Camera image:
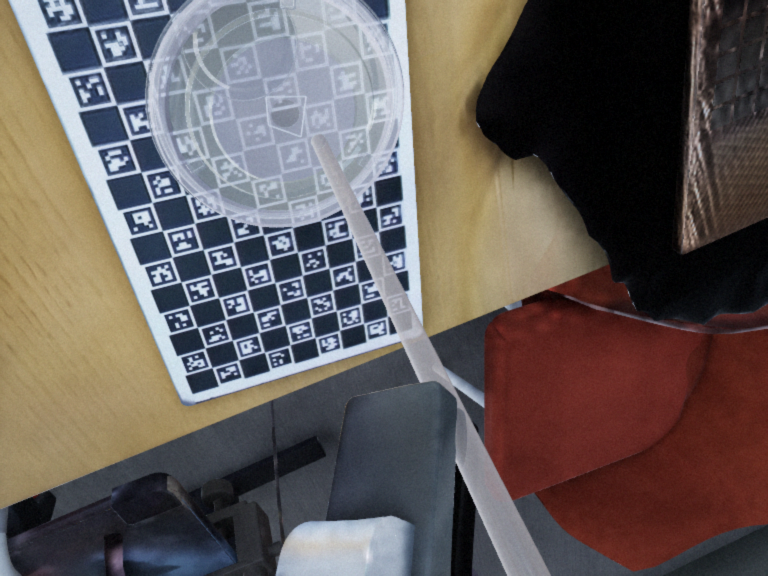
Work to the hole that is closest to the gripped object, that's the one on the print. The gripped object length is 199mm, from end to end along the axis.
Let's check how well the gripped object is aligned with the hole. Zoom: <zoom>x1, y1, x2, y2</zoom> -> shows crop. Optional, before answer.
<zoom>250, 50, 400, 200</zoom>
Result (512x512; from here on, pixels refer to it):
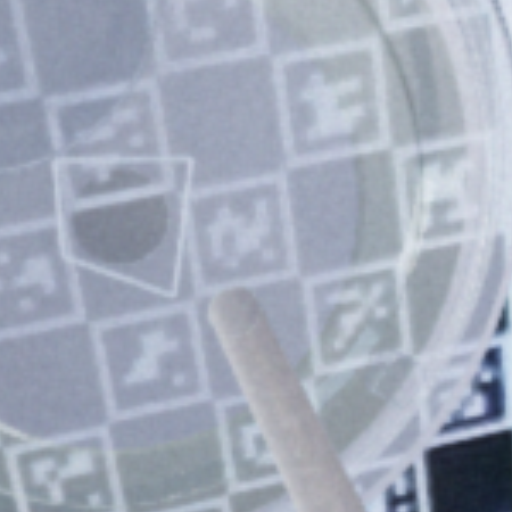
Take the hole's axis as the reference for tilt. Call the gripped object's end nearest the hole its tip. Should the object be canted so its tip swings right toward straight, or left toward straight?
Left
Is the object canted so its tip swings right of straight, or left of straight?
Right
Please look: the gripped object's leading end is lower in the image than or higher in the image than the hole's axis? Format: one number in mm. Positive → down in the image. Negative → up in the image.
6.5
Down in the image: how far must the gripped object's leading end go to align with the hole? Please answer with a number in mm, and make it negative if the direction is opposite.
-6.5
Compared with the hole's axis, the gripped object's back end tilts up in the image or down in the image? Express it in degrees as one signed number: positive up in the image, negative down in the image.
-1
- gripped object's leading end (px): (234, 311)
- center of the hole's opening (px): (135, 220)
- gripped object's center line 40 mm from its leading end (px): (308, 462)
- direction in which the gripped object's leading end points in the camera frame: [-0.26, -0.56, 0.78]
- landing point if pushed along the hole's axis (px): (206, 268)
